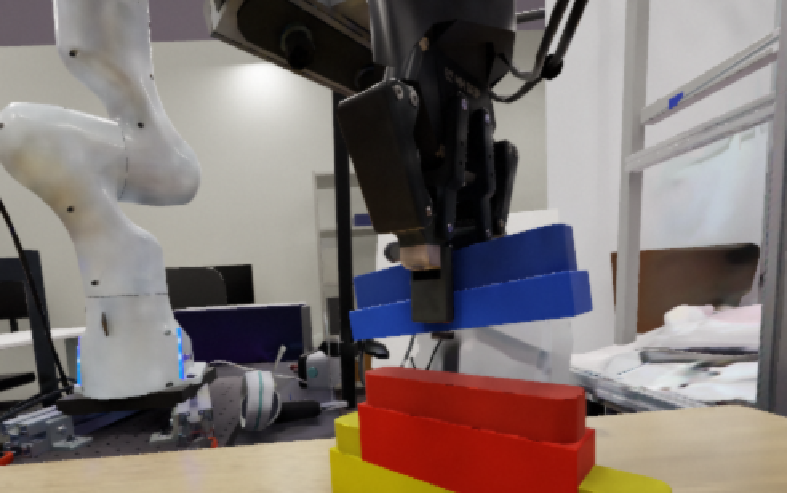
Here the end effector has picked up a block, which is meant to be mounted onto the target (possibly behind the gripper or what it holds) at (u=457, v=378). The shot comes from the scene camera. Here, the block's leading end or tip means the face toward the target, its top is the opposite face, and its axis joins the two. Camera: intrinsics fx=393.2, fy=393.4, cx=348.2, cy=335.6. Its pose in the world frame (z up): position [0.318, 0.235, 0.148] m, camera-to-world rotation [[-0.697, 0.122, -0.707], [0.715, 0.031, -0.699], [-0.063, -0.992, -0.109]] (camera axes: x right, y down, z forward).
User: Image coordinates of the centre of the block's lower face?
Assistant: (454, 327)

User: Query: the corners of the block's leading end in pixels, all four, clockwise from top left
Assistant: (352, 341), (383, 334), (593, 309), (575, 316)

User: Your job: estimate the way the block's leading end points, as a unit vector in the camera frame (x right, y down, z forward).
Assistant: [0.16, 0.99, 0.04]

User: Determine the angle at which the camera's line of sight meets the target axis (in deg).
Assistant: 77.1 degrees

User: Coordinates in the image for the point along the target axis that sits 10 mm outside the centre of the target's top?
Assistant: (456, 361)

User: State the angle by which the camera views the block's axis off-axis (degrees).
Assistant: 86.8 degrees

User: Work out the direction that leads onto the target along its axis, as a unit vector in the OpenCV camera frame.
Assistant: [0.06, 0.99, 0.11]

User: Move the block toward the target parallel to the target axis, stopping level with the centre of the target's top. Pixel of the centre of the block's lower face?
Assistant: (456, 378)

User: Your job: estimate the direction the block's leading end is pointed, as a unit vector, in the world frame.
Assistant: [-0.02, 0.12, -0.99]

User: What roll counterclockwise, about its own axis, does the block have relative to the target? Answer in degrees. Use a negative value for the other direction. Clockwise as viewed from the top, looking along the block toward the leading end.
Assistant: 0.5

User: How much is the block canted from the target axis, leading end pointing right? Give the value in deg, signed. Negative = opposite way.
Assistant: 6.3

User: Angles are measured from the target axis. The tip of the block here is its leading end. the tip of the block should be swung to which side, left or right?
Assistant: left

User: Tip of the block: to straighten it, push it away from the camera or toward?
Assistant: Away

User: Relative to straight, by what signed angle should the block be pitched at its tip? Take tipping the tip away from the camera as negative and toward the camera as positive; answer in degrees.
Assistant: -2.6°

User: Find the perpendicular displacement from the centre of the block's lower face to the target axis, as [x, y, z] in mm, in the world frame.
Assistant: [0.2, 0.7, 0.0]

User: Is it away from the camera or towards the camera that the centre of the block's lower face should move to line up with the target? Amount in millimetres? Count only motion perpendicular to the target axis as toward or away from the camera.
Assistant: Can't tell exactly from this view: somewhere between 10 mm towards and 7 mm away. A closer look or another angle would help.
